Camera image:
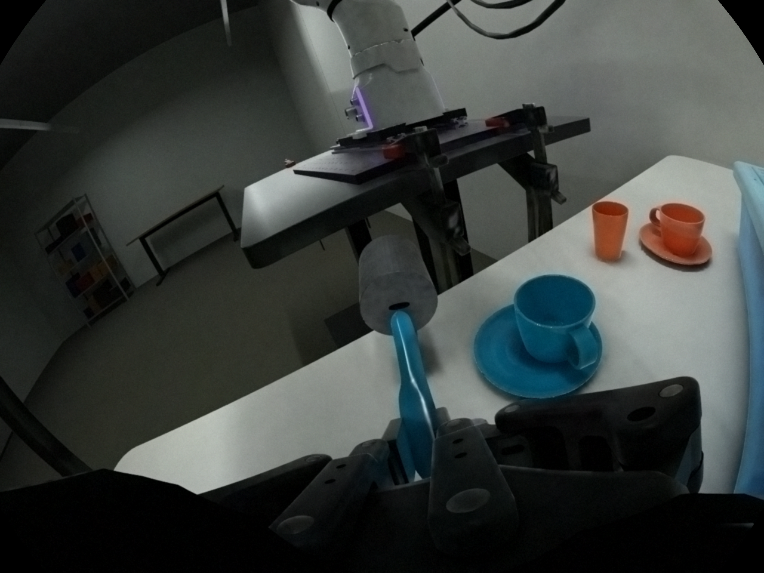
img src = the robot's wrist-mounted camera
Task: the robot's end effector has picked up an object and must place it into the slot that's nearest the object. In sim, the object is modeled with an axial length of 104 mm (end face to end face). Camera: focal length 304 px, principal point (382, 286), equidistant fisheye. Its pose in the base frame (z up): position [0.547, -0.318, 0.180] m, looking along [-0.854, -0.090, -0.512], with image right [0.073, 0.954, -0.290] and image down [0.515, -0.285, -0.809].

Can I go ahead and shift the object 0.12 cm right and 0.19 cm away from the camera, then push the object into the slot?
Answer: Not yet. Swing the object's rear end 11.8° toward the camera, pivoting on its leading end. Then make that move, and guide it straight in.

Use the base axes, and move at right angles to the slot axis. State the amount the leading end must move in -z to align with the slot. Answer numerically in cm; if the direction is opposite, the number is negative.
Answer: 0.20

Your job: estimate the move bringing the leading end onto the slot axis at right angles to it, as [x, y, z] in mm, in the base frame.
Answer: [0.0, 1.0, -2.0]

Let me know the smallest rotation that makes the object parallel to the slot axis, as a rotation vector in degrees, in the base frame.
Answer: [0, -12, 0]

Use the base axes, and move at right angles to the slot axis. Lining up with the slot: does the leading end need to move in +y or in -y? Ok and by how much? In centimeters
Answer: +y, 0.10 cm
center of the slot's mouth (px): (399, 306)
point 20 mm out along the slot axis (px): (403, 326)
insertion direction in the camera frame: [-0.07, -0.51, 0.85]
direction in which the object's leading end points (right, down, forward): [-0.13, -0.67, 0.73]
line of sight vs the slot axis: 35.5°
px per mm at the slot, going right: 1.7
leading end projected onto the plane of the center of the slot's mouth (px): (396, 304)
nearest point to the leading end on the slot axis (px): (400, 314)
